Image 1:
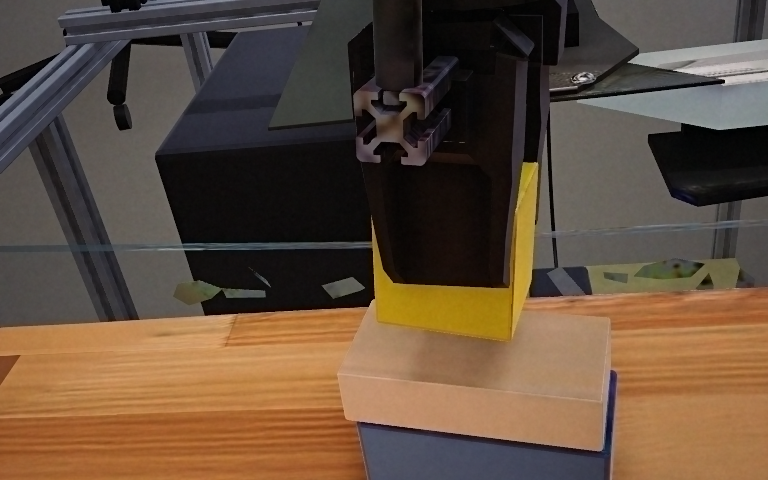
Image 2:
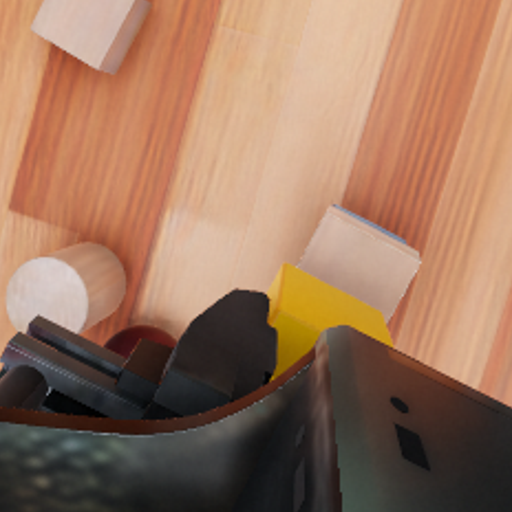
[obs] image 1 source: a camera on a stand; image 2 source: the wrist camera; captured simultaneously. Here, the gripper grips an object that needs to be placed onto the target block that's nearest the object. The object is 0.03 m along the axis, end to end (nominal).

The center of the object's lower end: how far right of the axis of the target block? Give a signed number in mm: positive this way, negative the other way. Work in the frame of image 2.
-3.5
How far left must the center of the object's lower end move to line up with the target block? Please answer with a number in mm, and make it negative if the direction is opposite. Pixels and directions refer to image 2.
-3.5
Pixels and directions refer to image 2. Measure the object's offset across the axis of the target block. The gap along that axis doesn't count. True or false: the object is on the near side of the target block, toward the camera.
True
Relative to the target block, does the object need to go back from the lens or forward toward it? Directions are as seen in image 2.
Back from the lens, 2.9 mm.
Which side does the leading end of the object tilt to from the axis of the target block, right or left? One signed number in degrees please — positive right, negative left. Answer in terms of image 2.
-8
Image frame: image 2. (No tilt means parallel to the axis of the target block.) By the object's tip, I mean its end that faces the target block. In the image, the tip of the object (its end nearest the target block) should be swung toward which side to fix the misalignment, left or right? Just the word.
right
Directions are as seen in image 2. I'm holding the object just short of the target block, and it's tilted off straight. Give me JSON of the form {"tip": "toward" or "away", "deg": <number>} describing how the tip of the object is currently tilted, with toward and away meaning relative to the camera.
{"tip": "toward", "deg": 5}
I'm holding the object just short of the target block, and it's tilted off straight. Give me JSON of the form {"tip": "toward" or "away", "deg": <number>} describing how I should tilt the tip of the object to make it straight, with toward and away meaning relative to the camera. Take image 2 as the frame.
{"tip": "away", "deg": 5}
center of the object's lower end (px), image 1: (456, 302)
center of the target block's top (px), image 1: (474, 344)
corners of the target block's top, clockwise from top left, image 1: (371, 297), (611, 315), (603, 402), (334, 373)
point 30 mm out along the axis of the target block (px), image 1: (465, 238)
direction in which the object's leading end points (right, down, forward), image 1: [0.03, 0.90, 0.43]
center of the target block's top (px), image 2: (321, 331)
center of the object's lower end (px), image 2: (305, 335)
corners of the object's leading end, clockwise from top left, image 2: (284, 260), (383, 311), (327, 407), (230, 358)
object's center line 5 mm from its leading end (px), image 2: (306, 344)
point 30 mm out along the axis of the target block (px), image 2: (310, 373)
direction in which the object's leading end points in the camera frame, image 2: [0.06, -0.14, 0.99]
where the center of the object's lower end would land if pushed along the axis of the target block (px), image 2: (312, 317)
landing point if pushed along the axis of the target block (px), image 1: (462, 354)
